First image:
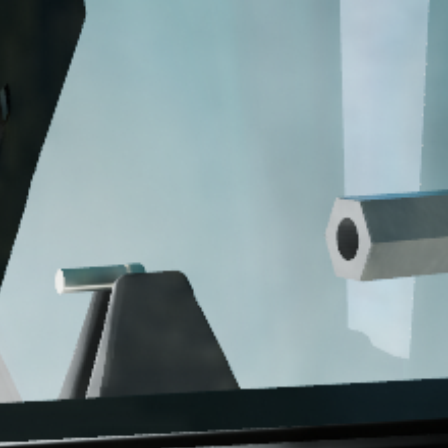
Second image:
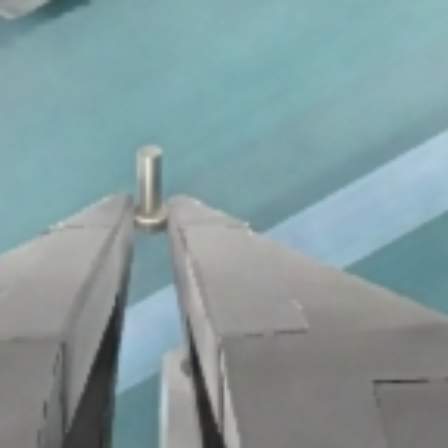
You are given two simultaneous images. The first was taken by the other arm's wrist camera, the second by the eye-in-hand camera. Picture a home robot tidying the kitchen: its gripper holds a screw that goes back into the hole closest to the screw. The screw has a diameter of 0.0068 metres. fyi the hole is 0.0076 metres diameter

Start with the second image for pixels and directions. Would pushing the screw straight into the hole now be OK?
No. Shift the screw 9.7 mm right and 2.3 mm away from the camera. Then push it straight in.
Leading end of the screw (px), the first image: (141, 283)
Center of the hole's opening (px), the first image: (347, 239)
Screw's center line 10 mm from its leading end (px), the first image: (84, 287)
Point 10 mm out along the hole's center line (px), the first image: (298, 243)
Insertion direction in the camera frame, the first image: [0.82, 0.06, 0.58]
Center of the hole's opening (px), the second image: (200, 366)
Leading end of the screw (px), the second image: (151, 224)
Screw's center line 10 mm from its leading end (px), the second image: (150, 176)
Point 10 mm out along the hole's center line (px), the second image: (201, 328)
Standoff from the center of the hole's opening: 36.0 mm
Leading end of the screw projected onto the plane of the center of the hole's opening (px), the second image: (150, 373)
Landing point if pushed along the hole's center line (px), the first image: (324, 265)
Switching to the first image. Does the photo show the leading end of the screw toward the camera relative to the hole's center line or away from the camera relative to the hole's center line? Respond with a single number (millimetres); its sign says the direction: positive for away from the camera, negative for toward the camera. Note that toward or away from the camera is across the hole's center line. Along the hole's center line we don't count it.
8.9
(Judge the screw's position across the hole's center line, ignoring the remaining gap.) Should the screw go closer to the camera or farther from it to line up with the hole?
Closer
